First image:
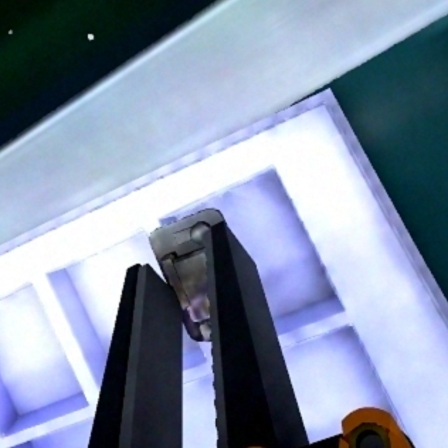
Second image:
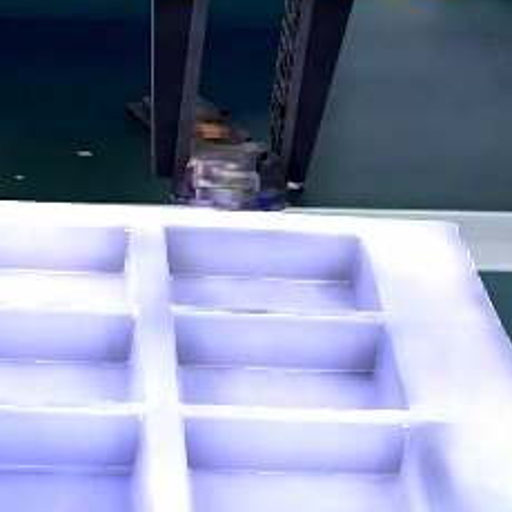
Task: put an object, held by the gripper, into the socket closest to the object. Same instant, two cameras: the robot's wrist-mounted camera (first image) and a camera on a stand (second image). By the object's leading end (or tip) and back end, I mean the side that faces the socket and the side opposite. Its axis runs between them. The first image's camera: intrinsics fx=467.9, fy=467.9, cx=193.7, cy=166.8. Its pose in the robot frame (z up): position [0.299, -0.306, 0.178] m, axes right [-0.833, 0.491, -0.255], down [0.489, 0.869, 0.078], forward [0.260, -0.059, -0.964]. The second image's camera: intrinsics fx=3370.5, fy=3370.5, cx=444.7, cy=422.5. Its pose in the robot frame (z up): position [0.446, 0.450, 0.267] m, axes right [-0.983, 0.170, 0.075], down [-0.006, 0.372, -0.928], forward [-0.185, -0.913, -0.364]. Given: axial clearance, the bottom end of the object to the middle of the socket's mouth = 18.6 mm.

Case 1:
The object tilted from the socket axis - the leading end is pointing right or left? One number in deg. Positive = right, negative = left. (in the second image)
-1
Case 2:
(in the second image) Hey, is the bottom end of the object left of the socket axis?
yes
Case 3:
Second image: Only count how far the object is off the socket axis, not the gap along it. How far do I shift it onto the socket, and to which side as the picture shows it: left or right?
10 mm to the right
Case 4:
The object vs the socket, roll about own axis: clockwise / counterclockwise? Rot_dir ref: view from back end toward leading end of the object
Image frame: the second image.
clockwise
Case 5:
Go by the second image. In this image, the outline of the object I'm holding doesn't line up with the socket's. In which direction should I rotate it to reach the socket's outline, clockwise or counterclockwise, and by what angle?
Counterclockwise, 4°.
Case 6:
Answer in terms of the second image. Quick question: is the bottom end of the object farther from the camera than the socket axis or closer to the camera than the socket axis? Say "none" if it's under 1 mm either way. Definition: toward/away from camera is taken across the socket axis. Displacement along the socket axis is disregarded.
farther
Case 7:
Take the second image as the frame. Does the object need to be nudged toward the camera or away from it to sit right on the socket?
Toward it
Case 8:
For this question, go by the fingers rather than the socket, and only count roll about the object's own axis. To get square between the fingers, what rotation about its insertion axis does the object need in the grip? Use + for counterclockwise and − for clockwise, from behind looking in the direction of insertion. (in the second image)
5°
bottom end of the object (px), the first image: (205, 275)
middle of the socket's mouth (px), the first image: (247, 262)
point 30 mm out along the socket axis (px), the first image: (233, 290)
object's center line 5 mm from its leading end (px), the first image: (202, 280)
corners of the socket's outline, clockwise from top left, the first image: (157, 219), (273, 163), (346, 310), (223, 355)
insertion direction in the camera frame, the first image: [0.25, -0.08, 0.96]
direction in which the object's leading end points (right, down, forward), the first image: [0.23, -0.10, 0.97]
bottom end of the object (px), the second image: (230, 180)
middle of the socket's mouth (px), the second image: (269, 266)
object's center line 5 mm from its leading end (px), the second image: (231, 159)
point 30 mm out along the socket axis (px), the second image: (276, 140)
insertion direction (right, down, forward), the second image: [-0.07, 0.93, 0.36]
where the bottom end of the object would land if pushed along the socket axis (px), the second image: (226, 257)
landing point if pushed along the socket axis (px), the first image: (217, 259)
